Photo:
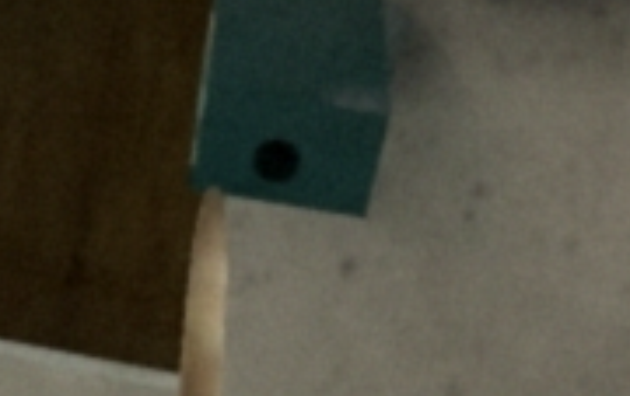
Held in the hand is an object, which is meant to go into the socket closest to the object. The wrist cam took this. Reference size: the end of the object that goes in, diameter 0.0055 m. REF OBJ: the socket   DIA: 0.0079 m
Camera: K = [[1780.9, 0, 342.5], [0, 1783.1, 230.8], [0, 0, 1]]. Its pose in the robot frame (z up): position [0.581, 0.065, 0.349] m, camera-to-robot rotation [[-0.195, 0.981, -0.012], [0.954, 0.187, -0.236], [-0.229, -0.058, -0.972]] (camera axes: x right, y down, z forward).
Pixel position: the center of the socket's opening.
(276, 161)
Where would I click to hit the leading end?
(213, 191)
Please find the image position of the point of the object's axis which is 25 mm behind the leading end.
(207, 279)
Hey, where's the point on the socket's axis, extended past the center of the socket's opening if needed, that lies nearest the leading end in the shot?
(276, 183)
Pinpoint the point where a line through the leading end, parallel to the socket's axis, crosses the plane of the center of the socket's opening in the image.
(215, 168)
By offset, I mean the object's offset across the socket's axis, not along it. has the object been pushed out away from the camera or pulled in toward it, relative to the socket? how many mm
pushed out away from the camera, 2.2 mm
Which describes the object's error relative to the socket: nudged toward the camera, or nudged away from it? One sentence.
It's nudged away from the camera.
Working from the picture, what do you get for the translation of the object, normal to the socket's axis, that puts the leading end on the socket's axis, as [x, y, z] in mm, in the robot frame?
[-3.1, 9.4, -1.6]
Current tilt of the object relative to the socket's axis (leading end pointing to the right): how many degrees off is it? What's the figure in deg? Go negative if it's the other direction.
-0.6
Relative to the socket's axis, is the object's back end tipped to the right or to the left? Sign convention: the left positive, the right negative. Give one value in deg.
-0.6
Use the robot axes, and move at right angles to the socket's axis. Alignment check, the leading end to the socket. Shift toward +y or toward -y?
+y
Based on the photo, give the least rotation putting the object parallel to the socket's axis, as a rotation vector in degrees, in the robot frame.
[1, 0, 0]
